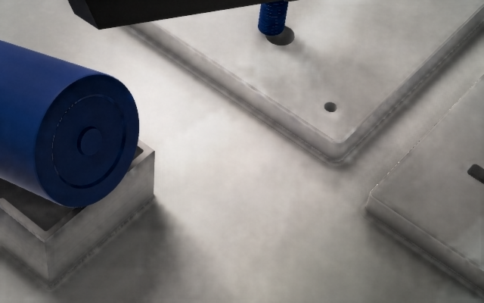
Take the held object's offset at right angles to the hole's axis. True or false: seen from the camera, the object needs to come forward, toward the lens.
True

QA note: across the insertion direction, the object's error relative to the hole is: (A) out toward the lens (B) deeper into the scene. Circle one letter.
B

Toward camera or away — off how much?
2.1 mm away from the camera.

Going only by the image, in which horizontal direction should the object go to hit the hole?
Rightward

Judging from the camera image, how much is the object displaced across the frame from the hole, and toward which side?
3.1 mm toward the left
